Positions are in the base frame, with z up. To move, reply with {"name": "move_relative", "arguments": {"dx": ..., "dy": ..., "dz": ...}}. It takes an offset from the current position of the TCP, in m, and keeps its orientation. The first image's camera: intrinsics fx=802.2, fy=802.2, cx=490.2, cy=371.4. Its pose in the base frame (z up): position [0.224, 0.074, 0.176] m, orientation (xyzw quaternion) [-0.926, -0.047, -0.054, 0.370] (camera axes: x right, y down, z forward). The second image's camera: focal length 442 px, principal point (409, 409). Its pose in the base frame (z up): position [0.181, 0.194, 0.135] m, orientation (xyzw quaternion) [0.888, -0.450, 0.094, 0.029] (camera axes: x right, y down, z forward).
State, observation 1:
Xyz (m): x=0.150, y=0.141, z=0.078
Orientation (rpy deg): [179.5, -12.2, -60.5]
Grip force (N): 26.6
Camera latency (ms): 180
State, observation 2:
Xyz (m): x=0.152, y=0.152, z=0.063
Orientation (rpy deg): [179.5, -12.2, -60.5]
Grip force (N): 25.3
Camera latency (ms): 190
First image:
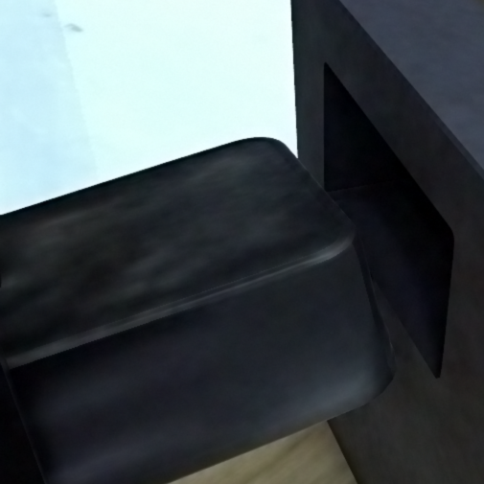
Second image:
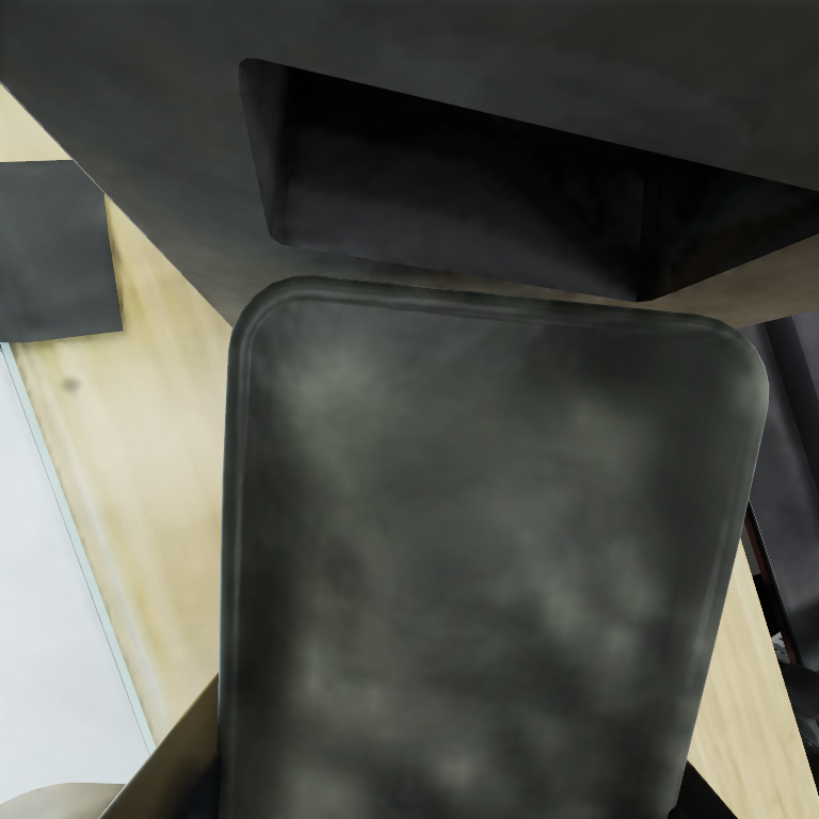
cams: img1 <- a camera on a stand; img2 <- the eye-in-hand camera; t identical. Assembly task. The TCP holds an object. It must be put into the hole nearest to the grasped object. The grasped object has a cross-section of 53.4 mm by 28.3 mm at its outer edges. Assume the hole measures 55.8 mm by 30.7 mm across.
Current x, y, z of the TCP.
x=0.152, y=0.152, z=0.063
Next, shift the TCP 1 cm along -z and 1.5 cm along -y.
{"name": "move_relative", "arguments": {"dx": 0.000, "dy": -0.015, "dz": -0.010}}
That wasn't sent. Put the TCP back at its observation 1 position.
{"name": "move_relative", "arguments": {"dx": -0.002, "dy": -0.011, "dz": 0.015}}
